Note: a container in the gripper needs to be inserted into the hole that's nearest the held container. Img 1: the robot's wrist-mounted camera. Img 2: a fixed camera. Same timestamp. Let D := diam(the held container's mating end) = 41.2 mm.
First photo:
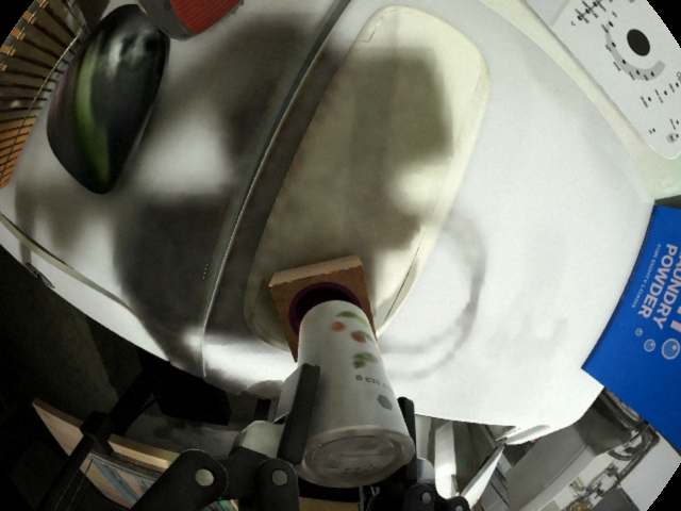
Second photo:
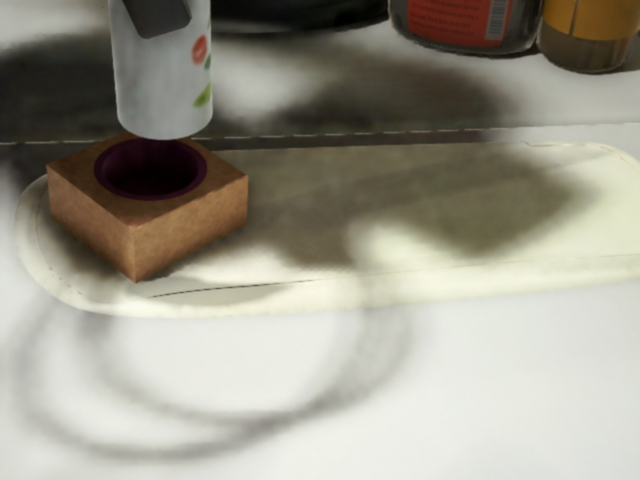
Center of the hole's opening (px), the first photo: [325, 316]
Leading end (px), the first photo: [334, 331]
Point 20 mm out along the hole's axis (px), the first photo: [326, 330]
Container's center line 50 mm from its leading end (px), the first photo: [343, 391]
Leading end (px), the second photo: [165, 113]
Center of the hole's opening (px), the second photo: [150, 167]
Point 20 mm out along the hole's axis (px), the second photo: [149, 130]
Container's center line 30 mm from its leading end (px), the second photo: [162, 53]
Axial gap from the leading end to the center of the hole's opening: 30 mm
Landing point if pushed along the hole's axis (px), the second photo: [166, 170]
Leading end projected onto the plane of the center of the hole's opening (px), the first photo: [332, 309]

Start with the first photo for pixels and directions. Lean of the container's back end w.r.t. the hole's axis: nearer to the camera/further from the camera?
Further

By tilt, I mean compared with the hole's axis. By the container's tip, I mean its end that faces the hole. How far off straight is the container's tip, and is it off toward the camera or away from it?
2.6°, toward the camera

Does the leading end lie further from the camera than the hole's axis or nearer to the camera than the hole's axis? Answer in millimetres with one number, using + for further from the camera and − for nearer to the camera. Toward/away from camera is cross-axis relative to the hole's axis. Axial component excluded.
-5

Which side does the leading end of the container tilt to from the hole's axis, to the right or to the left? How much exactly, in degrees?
Left, 1.1°

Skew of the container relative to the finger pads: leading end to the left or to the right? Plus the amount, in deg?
Left, 0.6°

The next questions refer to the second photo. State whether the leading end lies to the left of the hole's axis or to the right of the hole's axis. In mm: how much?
Right, 7 mm

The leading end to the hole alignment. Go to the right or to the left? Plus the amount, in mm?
Left, 7 mm

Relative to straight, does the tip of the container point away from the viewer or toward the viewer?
away

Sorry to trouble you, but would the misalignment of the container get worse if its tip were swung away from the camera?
Yes
